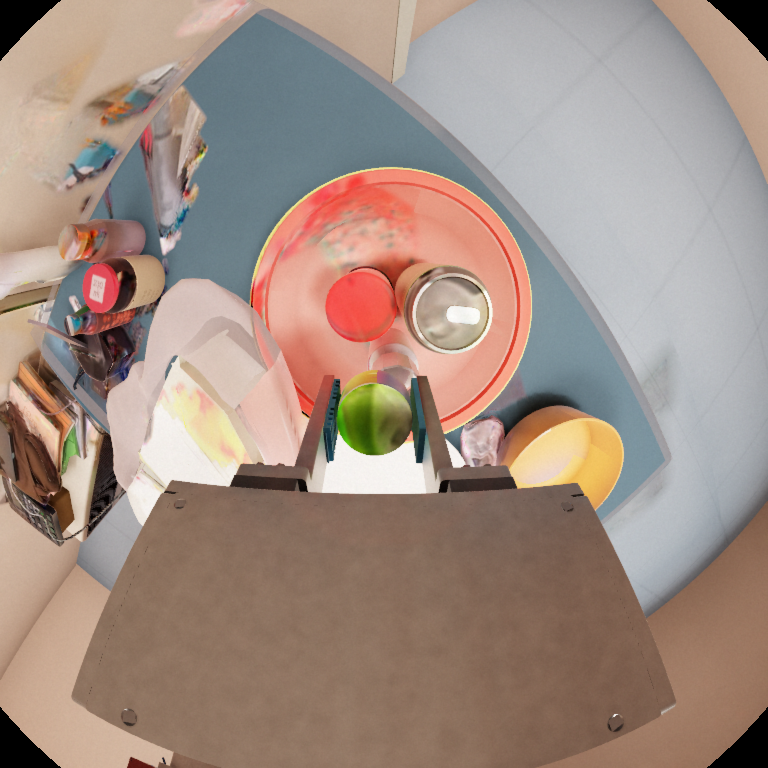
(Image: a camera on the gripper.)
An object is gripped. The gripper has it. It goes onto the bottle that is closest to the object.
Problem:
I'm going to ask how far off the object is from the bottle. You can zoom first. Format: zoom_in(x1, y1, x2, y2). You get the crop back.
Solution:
zoom_in(310, 330, 480, 500)
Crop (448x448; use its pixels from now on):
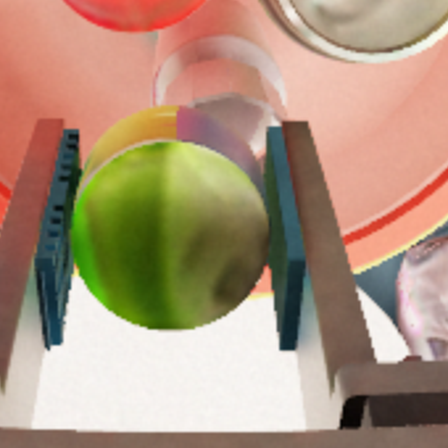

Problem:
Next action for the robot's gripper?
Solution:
Tilt the object's back end 11 degrees away from the camera, pivoting on its leading end. Move the object 12.7 mm right. Then guide it straight on.

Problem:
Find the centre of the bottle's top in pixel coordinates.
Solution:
(226, 160)

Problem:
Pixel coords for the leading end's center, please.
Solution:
(172, 197)

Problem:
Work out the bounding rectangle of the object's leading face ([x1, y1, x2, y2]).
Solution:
[78, 104, 265, 285]

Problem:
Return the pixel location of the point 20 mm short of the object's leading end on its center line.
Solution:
(171, 220)

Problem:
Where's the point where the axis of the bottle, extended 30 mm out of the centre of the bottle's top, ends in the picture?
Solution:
(232, 213)

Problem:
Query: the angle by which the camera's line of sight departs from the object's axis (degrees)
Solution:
13

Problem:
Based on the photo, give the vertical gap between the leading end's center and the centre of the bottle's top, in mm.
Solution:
21.6

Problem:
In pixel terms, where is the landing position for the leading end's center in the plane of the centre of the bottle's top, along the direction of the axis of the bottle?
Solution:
(172, 160)
